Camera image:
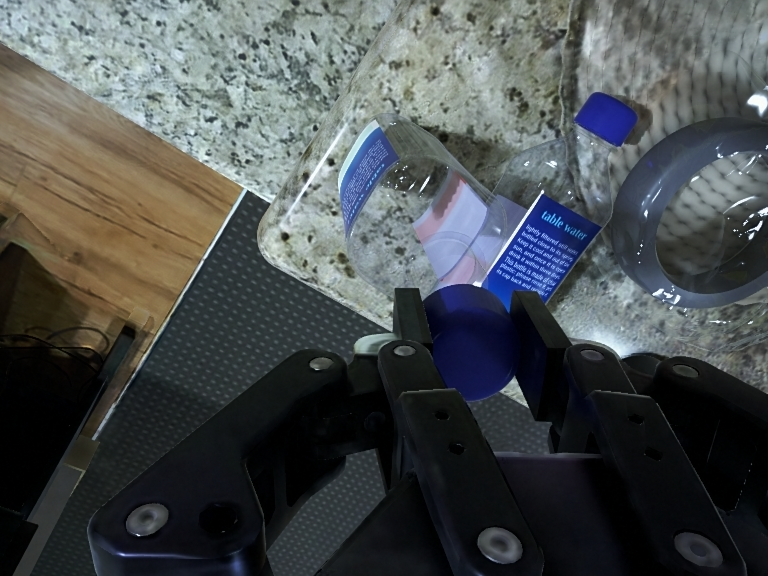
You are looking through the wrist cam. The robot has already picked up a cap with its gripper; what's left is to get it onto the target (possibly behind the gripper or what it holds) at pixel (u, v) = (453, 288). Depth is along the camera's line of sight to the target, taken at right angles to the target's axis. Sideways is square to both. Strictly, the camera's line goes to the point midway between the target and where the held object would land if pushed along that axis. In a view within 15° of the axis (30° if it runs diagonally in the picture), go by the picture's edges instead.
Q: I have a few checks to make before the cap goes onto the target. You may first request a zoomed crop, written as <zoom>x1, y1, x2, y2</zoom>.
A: <zoom>370, 230, 550, 410</zoom>
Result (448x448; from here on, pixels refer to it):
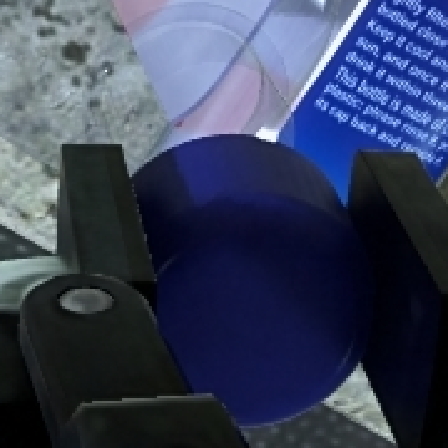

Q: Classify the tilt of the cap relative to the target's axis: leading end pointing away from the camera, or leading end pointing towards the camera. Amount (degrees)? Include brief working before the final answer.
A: If it were straight, the cap would be seen about 34° from end-on
It's seen about 30° from end-on
Its tail end leans 34 - 30 = 4° towards the camera, so its leading end points away from the camera
So: 4 degrees away

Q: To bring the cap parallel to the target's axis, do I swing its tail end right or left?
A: right
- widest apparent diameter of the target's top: 181 px
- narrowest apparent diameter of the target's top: 154 px
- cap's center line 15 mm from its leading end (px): (243, 307)
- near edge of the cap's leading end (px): (173, 145)
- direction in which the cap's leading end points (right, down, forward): [-0.03, -0.40, 0.91]
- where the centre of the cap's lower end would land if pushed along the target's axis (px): (180, 156)
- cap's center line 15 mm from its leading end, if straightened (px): (254, 312)
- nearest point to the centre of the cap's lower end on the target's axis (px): (253, 233)
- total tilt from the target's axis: 6 degrees
